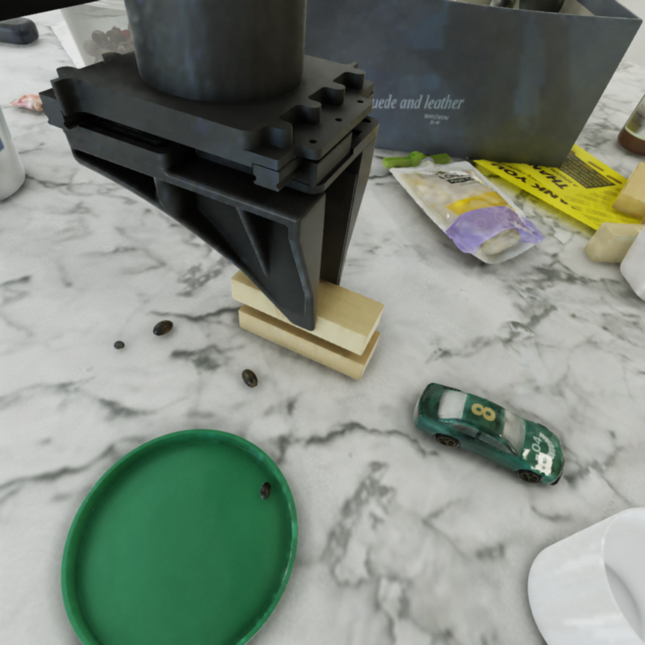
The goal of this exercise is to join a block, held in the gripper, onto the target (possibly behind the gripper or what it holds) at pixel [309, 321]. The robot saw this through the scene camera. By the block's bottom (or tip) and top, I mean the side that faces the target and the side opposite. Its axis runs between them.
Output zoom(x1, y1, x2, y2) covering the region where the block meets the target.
zoom(150, 180, 460, 490)
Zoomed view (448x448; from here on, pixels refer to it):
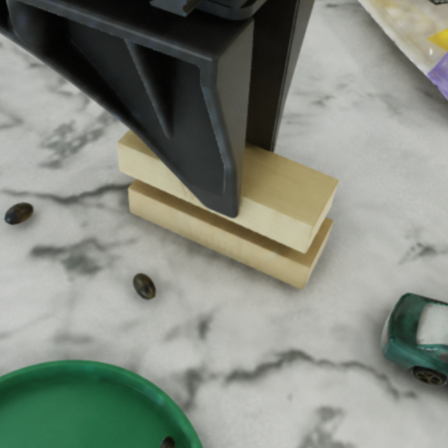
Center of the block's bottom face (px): [224, 189]
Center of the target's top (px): [230, 203]
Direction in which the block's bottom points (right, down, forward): [-0.11, 0.65, 0.75]
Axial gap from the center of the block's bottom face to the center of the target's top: 0.82 cm
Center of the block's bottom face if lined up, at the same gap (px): [232, 189]
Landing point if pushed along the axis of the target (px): [223, 203]

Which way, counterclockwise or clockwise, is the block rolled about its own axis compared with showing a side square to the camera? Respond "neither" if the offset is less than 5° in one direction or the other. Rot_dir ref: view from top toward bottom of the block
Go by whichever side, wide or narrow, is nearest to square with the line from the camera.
Clockwise

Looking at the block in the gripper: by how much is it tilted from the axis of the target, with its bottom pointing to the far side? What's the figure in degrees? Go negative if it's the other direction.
-1

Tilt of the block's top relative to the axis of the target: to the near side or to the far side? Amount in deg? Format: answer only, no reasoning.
Far side, 1°
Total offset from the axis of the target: 0.28 cm
